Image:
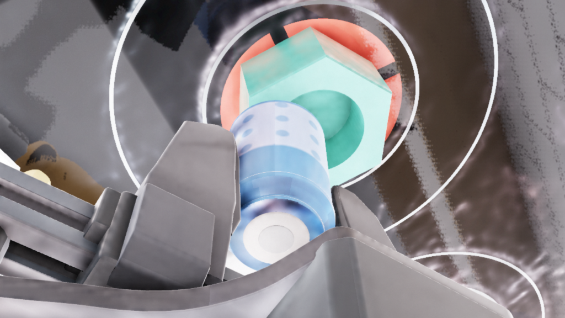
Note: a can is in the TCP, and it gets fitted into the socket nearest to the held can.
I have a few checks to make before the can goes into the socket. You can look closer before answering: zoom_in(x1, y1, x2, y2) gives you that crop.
zoom_in(100, 0, 410, 310)
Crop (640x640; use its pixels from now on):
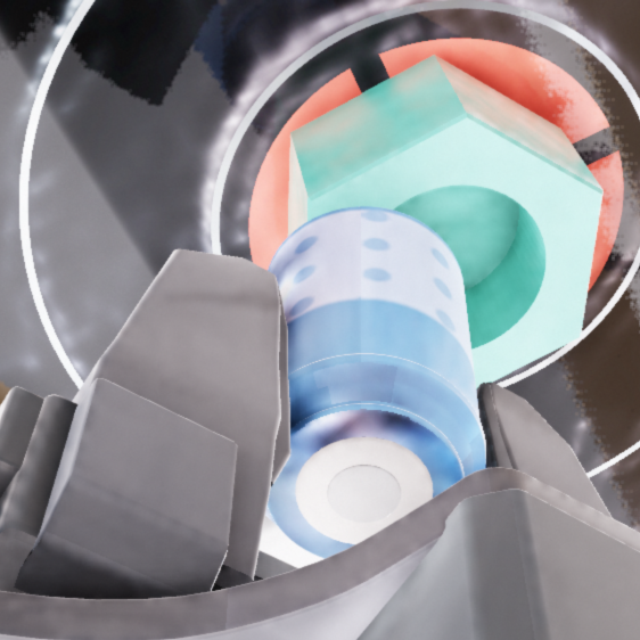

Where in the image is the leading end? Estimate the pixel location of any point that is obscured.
(364, 290)

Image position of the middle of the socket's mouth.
(452, 272)

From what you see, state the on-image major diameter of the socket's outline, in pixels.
194

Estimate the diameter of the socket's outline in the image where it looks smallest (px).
163

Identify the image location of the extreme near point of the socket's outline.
(424, 192)

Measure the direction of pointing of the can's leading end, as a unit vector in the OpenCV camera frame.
[-0.01, -0.54, 0.84]

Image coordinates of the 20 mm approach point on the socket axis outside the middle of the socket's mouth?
(490, 362)

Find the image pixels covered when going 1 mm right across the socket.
8.3

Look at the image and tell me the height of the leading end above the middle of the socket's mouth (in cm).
1.40

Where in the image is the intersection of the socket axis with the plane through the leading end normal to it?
(478, 333)

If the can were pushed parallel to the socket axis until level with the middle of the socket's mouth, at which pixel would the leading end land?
(345, 231)

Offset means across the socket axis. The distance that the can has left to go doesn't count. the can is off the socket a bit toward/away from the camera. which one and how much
toward, 10.5 mm

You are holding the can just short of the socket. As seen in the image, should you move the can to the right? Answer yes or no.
Yes

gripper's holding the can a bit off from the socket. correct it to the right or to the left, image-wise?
to the right

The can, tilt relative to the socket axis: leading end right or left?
Right
